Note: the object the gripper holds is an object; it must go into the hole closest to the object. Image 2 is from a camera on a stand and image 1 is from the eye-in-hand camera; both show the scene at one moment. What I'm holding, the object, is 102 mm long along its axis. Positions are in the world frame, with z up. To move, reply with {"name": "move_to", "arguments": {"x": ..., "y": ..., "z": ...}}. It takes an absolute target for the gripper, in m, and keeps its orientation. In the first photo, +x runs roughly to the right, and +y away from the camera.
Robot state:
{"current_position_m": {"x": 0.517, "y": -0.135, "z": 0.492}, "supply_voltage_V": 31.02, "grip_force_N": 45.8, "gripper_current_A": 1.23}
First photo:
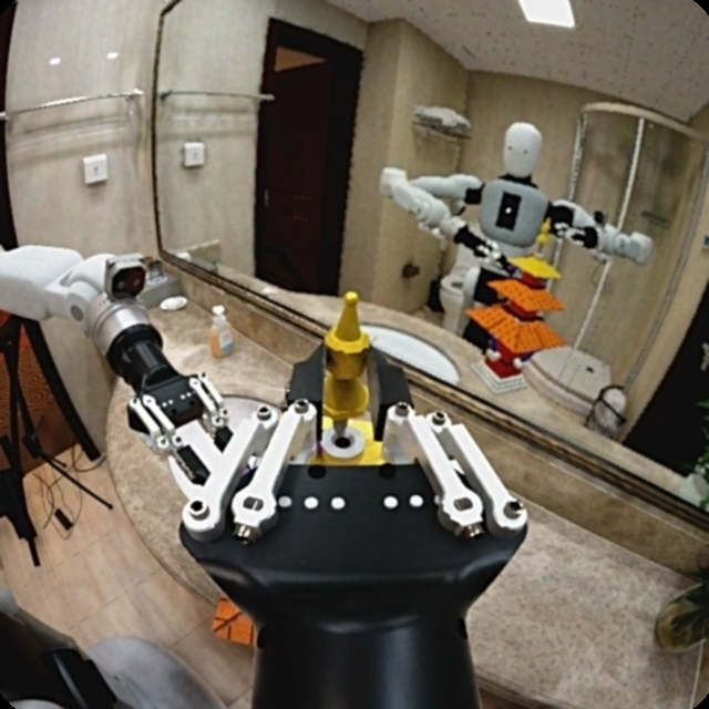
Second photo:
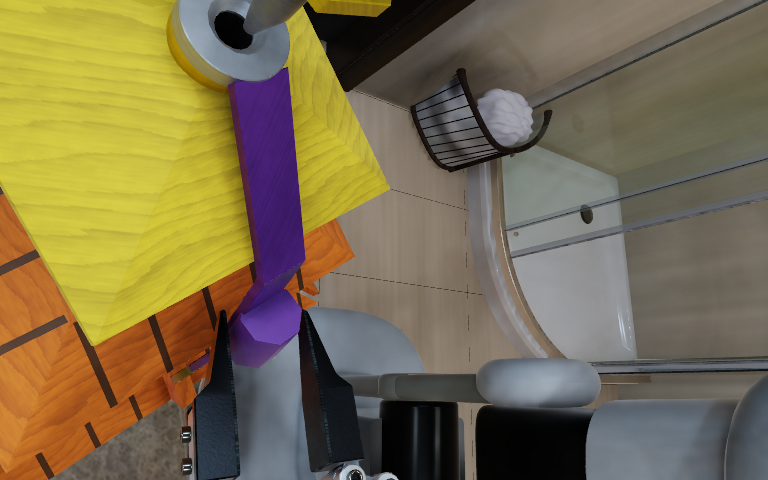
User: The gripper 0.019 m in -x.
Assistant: {"name": "move_to", "arguments": {"x": 0.498, "y": -0.135, "z": 0.492}}

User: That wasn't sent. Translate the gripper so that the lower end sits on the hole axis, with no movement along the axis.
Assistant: {"name": "move_to", "arguments": {"x": 0.520, "y": -0.135, "z": 0.492}}

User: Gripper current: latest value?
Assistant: 1.23 A
